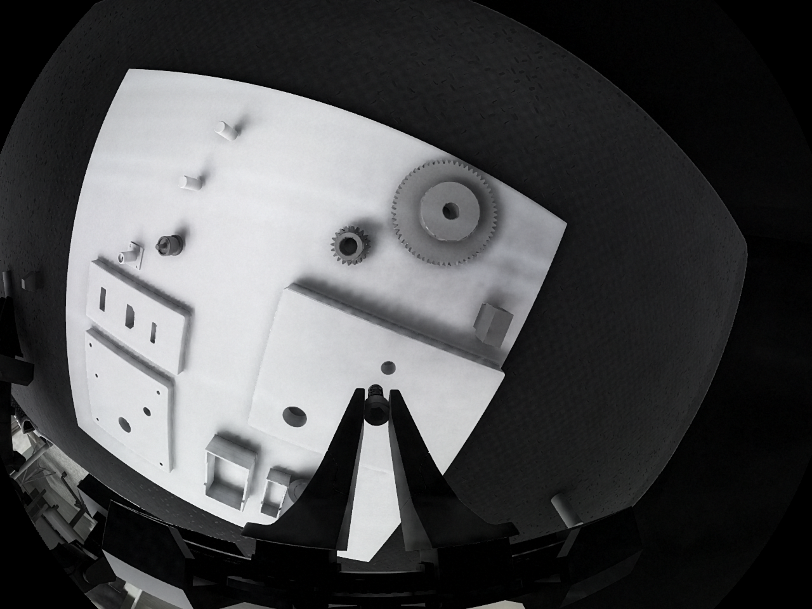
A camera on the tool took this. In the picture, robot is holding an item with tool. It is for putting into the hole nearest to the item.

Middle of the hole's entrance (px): [388, 368]
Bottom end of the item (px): [375, 390]
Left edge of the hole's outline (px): [381, 368]
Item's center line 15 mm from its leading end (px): [376, 402]
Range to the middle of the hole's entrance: 18.2 cm
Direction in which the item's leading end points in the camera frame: [-0.12, -0.10, 0.99]
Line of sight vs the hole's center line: 25°
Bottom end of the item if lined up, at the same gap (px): [390, 387]
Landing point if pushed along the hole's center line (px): [375, 370]

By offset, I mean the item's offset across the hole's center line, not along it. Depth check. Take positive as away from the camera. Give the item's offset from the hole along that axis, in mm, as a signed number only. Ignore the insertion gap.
+1.4

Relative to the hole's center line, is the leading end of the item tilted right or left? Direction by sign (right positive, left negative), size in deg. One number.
-1

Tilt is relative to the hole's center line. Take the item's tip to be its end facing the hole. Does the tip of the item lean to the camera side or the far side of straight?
It leans to the far side, by 7°.
